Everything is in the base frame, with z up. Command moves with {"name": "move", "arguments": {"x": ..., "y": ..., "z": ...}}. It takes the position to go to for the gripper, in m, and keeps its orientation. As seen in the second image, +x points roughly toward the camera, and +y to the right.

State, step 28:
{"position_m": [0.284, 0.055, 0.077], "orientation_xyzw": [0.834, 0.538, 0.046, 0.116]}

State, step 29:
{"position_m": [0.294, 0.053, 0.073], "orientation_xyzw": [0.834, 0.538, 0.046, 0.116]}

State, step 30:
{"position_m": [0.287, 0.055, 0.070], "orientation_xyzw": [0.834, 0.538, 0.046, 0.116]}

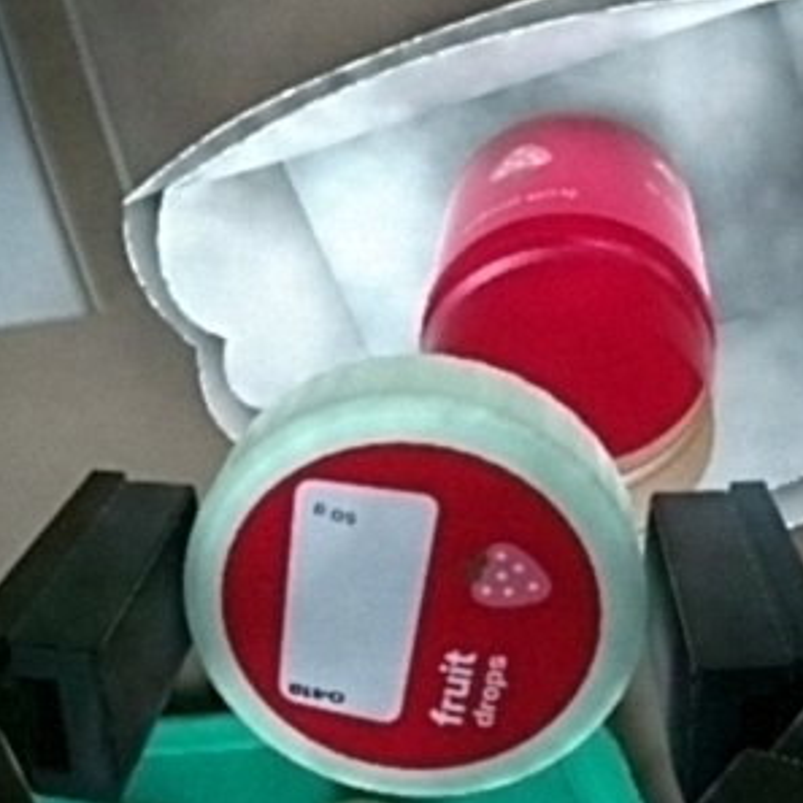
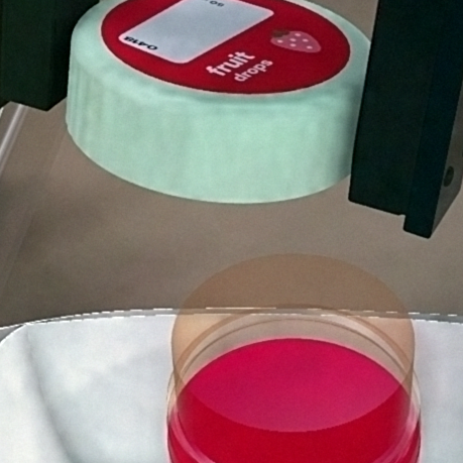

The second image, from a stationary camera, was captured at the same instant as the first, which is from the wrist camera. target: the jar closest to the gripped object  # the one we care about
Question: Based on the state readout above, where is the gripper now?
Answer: [0.287, 0.055, 0.070]

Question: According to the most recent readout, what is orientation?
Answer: [0.834, 0.538, 0.046, 0.116]

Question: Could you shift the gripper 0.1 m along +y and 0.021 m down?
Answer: {"name": "move", "arguments": {"x": 0.287, "y": 0.155, "z": 0.049}}

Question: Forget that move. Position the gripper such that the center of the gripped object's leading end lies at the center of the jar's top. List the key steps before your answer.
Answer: Now at [0.287, 0.055, 0.070]
Move by [0.015, 0.013, -0.041]
x: 0.287 + 0.015 = 0.302
y: 0.055 + 0.013 = 0.068
z: 0.070 - 0.041 = 0.029
Final answer: {"name": "move", "arguments": {"x": 0.302, "y": 0.068, "z": 0.029}}

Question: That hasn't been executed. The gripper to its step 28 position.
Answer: {"name": "move", "arguments": {"x": 0.284, "y": 0.055, "z": 0.077}}
